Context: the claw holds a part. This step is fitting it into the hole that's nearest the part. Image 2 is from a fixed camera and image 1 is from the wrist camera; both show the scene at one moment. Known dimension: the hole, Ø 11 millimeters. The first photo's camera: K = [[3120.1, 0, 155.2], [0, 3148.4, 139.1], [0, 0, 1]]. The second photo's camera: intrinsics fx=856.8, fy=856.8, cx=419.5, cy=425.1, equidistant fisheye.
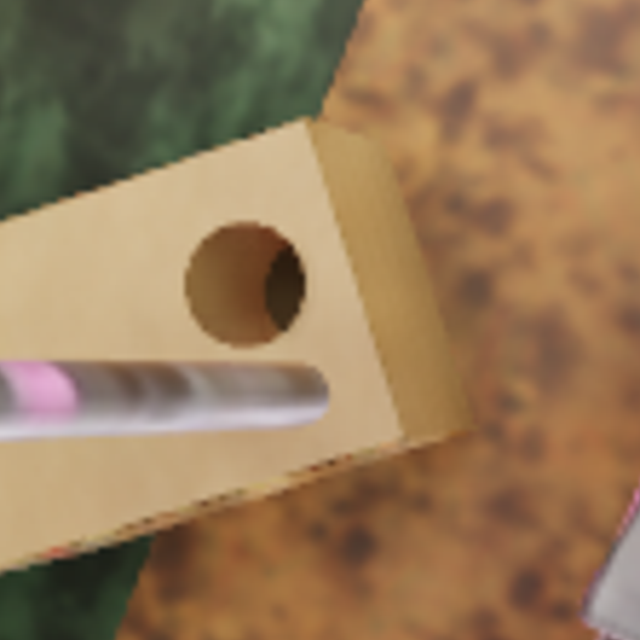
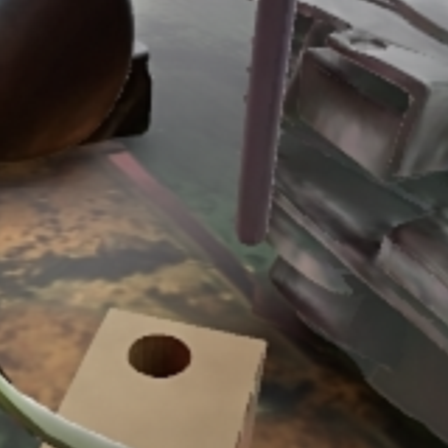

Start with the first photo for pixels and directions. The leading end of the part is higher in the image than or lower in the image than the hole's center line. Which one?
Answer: lower
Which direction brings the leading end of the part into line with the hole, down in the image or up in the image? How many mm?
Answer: up, 9.2 mm
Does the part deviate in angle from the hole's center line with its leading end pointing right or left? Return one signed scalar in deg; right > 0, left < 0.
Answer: 6
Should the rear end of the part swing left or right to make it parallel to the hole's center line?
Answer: right
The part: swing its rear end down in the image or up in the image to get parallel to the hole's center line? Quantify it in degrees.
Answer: down, 1°
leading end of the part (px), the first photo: (304, 394)
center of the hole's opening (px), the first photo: (244, 284)
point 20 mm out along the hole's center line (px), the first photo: (191, 279)
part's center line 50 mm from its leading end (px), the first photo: (78, 398)
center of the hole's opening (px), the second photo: (159, 355)
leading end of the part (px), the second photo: (250, 236)
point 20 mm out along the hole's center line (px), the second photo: (165, 259)
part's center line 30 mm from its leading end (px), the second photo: (268, 68)
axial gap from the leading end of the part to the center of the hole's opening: 22.7 mm
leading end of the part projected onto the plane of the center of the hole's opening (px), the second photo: (234, 344)
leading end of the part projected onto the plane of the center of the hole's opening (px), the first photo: (356, 390)
